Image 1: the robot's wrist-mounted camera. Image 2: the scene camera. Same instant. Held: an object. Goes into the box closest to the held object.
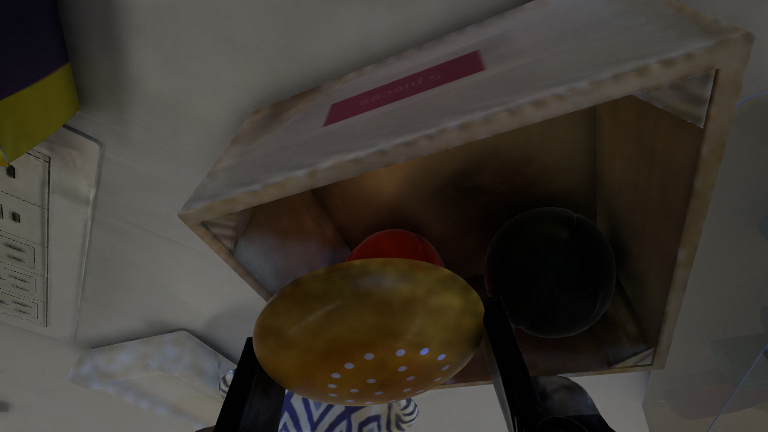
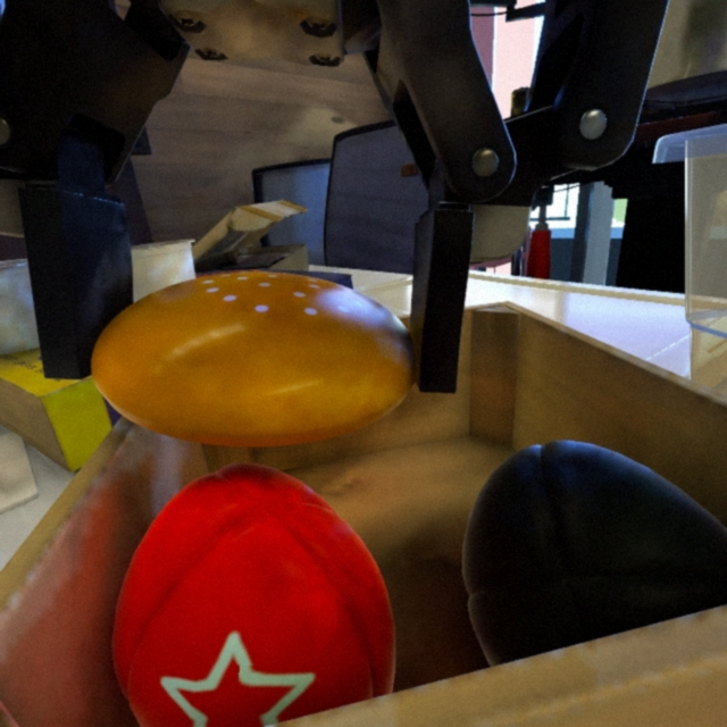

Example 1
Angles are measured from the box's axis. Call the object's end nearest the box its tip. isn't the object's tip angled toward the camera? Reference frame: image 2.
no
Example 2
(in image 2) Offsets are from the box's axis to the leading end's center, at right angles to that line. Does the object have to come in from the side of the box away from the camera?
Yes
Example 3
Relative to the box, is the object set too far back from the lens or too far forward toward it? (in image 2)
Too far back from the lens, 8 mm.
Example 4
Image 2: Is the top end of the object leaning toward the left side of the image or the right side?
Right side
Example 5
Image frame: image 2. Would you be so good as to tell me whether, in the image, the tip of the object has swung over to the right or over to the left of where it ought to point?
It has swung 10° over to the left.
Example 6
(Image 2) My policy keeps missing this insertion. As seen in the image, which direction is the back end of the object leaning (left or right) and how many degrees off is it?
Right, 10 degrees
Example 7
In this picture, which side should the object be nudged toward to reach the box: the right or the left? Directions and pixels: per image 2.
It should be nudged toward the right.
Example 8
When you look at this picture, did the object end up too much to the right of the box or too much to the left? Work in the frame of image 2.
left
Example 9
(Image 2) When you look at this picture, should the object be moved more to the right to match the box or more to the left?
right
